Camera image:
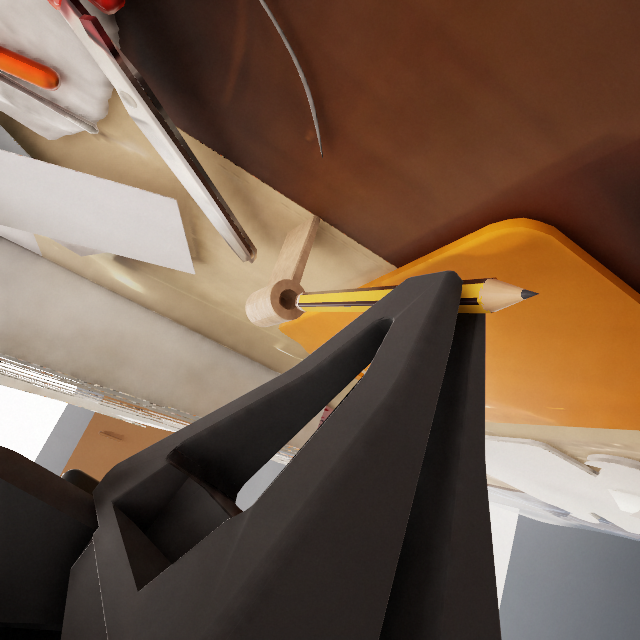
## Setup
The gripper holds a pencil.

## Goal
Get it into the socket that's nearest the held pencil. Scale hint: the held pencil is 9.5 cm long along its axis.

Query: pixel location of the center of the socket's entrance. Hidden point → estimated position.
[289, 299]
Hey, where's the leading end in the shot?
[302, 301]
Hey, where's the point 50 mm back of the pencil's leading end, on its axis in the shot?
[384, 299]
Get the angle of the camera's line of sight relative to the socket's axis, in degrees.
28 deg
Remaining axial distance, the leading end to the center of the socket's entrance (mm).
8.6 mm
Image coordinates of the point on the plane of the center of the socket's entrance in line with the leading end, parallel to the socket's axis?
[291, 305]
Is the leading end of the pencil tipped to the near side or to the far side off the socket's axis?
far side
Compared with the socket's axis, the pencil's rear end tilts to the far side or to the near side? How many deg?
near side, 6 deg
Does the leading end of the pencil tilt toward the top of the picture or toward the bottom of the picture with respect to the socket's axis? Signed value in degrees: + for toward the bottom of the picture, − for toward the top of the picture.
-7
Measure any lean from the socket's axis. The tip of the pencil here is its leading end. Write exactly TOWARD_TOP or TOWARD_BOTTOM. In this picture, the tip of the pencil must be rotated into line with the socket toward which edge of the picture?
TOWARD_BOTTOM
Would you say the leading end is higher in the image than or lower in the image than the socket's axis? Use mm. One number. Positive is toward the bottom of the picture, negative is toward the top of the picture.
2.4
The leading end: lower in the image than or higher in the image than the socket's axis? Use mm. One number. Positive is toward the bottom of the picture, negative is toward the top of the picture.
2.4
